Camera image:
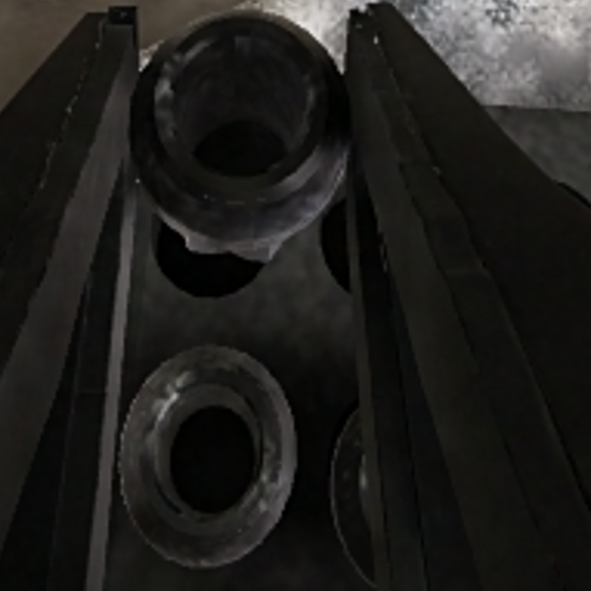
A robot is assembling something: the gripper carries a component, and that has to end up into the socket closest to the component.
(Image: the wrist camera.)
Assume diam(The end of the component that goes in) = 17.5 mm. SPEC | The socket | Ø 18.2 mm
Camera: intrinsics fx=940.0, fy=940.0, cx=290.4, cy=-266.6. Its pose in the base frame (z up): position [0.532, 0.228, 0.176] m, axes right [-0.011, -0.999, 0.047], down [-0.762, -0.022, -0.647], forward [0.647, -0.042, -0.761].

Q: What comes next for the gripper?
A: Shift the component 0.39 cm left and 0.42 cm toward the top of the picture. Then slide it straight in.
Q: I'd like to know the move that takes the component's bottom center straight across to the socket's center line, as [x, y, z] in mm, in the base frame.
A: [4.3, 3.9, 0.0]
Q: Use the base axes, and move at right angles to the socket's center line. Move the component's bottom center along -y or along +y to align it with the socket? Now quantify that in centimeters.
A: +y, 0.39 cm
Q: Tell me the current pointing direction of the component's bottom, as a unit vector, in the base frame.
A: [0.01, 0.00, -1.00]
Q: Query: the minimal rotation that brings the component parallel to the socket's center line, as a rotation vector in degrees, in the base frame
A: [0, 0, 0]
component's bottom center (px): [239, 184]
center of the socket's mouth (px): [212, 227]
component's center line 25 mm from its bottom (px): [241, 111]
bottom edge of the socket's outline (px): [209, 298]
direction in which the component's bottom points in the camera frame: [-0.05, 0.64, 0.76]
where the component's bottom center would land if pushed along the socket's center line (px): [238, 259]
